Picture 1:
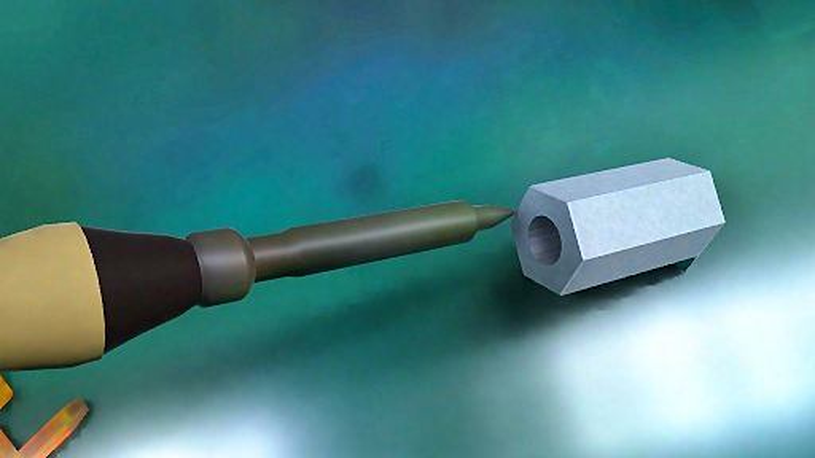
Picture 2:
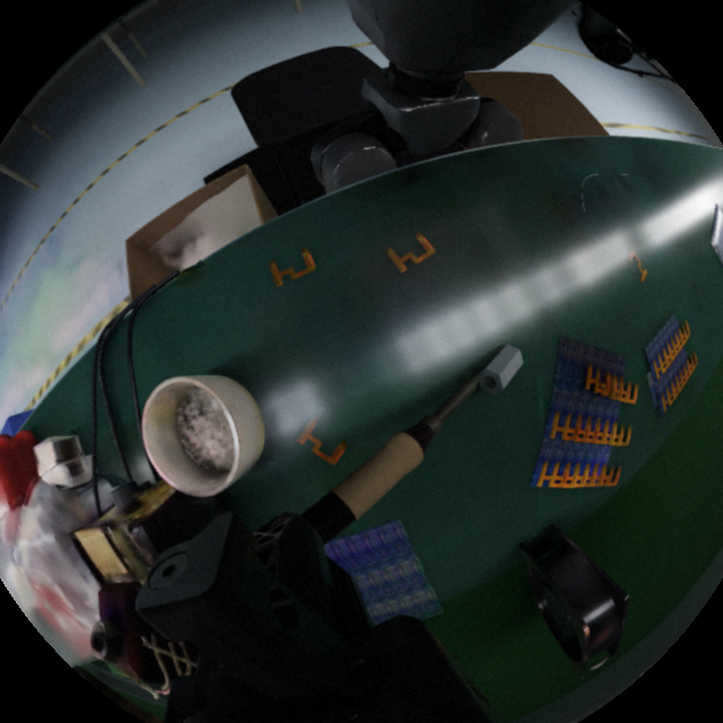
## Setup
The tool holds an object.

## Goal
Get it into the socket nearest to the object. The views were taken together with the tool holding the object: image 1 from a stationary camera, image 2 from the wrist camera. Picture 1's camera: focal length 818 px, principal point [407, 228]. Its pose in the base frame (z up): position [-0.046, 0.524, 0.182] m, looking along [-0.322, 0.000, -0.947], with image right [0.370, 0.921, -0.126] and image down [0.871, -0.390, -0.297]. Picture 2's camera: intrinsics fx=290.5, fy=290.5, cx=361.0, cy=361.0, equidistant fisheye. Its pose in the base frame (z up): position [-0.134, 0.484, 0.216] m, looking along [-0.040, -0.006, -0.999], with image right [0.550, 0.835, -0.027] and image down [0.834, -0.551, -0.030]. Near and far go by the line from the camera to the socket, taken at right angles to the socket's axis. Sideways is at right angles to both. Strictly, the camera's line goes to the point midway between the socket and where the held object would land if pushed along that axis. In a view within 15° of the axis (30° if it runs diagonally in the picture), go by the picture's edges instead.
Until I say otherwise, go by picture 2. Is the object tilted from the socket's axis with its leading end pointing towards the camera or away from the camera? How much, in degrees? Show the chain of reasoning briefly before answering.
Leading end at [479, 374]
50 mm back along its center line: [439, 416]
If it were straight, that would be at [436, 418]
The difference has a component of 2.8 px towards the camera
At about 1.06 px/mm, that's 2.8 / 1.06 = 2.6 mm
Its tail end leans asin(2.6 / 50) = 3° that way, so its leading end points away from the camera
So: Away, 3°

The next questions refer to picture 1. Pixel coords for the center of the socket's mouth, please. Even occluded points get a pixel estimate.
[544, 240]

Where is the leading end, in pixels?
[512, 212]

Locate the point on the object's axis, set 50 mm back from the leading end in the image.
[270, 256]

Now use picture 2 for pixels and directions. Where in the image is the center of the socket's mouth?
[489, 382]

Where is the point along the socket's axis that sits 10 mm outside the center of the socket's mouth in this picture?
[483, 390]

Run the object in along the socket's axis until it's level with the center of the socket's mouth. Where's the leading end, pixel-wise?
[480, 373]

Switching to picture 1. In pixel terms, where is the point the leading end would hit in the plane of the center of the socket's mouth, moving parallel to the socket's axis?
[518, 210]

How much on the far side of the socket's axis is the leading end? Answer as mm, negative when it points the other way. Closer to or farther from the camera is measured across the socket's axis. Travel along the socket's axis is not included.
5.5

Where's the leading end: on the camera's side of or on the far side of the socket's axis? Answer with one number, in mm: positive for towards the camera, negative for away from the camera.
-5.5
